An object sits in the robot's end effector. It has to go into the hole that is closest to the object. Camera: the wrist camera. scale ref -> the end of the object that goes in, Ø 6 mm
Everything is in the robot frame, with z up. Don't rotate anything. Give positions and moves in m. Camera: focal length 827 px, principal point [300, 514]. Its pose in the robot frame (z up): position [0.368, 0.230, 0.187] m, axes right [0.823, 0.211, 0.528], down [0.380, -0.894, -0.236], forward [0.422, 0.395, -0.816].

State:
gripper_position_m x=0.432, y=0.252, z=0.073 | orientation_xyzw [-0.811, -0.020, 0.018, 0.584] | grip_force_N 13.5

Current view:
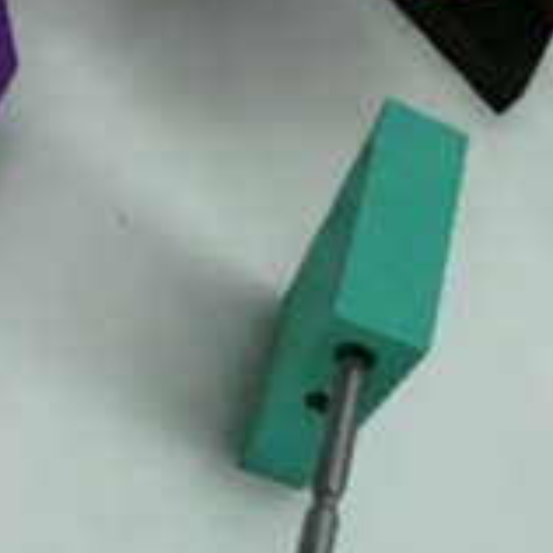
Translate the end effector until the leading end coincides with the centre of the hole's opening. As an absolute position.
x=0.432, y=0.253, z=0.072
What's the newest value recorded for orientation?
[-0.811, -0.020, 0.018, 0.584]
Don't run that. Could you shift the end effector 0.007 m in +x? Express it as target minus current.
x=0.007, y=0.000, z=0.000
